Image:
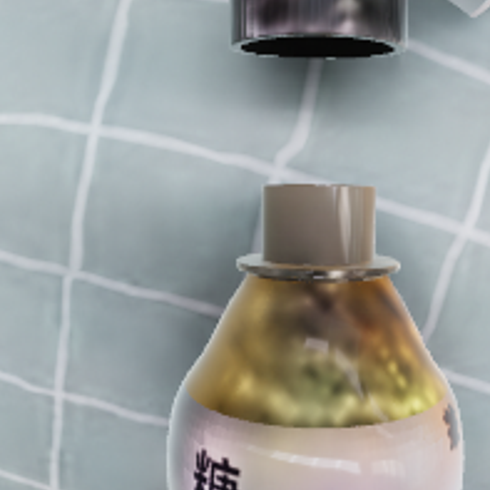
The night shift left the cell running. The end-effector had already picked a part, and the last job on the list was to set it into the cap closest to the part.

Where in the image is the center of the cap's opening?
(317, 47)
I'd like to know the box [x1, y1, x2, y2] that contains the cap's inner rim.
[240, 35, 394, 56]
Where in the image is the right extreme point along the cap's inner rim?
(395, 50)
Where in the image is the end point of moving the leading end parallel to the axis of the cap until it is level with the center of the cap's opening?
(319, 50)
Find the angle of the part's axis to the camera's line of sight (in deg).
89°
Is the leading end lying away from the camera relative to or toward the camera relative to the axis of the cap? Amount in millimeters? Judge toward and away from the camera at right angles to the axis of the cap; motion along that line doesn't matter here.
Can't tell exactly from this view: probably between 3 mm toward and 11 mm away. I'd look again from closer, or from another side.
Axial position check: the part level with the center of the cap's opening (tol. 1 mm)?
no
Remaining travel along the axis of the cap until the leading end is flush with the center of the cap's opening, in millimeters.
27 mm
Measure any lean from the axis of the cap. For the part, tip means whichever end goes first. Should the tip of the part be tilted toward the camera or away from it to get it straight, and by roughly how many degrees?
Toward the camera, 6°
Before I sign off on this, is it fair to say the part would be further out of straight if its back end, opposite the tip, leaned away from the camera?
No
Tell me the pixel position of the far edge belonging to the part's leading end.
(318, 185)
